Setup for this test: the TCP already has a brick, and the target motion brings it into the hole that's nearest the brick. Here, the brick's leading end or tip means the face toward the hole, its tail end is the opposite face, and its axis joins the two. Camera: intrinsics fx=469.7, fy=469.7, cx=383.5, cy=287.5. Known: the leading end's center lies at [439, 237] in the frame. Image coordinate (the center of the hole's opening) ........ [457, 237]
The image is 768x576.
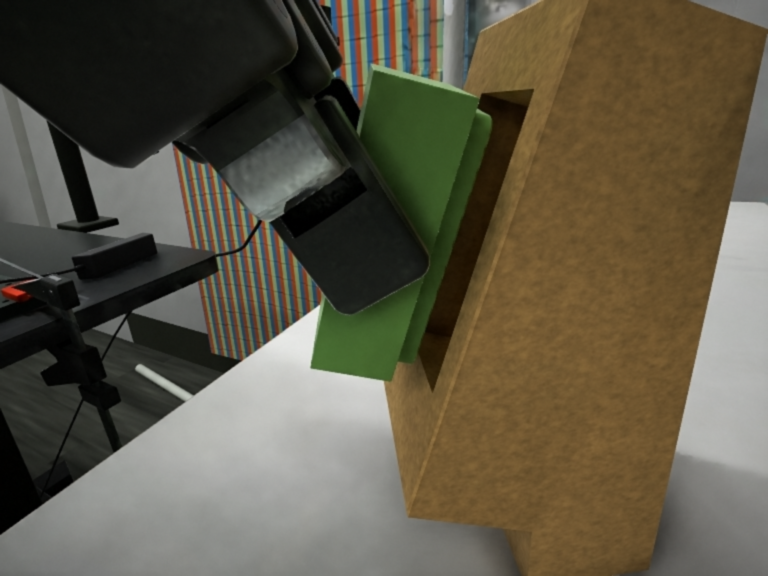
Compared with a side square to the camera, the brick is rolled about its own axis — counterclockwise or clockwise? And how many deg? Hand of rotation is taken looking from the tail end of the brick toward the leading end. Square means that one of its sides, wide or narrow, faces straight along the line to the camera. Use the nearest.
clockwise, 18.8 degrees
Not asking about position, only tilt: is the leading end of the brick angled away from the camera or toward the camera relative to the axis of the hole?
toward
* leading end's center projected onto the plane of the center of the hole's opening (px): [454, 240]
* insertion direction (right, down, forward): [0.96, 0.20, 0.18]
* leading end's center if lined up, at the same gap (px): [443, 234]
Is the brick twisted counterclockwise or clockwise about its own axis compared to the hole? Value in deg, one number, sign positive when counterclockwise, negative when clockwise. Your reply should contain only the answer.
-6.8
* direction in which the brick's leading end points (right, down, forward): [0.97, 0.19, 0.15]
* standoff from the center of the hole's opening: 3.6 mm
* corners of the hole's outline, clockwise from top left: [481, 93], [534, 88], [432, 394], [410, 329]
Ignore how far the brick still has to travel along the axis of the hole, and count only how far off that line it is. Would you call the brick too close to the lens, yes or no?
No
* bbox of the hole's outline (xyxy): [410, 88, 534, 394]
